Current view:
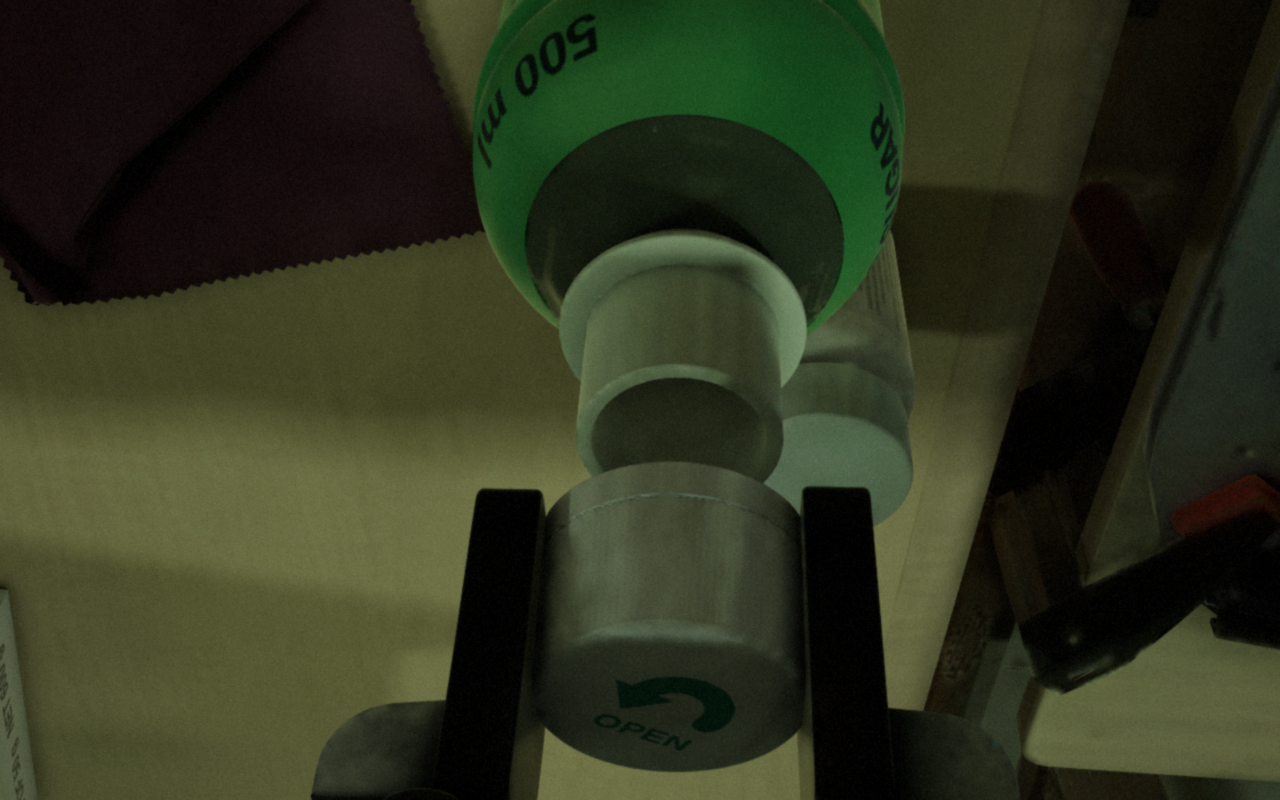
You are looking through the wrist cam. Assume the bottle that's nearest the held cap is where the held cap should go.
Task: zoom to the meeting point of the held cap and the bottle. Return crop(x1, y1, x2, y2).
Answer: crop(430, 210, 1020, 800)
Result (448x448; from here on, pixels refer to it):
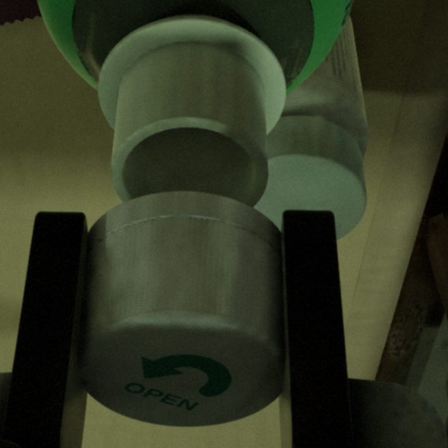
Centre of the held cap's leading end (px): (185, 255)
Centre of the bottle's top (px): (189, 177)
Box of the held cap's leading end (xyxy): [83, 190, 288, 313]
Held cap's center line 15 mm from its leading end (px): (183, 341)
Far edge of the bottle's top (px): (187, 231)
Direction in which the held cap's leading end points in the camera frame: [0.04, -0.73, 0.68]

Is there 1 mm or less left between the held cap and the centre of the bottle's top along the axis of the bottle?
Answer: No
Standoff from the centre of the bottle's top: 0.0150 m
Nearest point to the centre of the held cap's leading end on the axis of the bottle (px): (186, 248)
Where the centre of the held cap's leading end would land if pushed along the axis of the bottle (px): (187, 184)

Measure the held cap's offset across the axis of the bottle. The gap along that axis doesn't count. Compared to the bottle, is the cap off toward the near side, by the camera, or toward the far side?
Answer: Toward the far side, 1.7 mm.

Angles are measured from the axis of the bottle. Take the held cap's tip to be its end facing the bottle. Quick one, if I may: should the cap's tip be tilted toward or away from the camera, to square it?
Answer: Away

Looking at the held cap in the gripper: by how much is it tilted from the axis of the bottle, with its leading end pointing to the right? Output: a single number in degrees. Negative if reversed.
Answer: 0
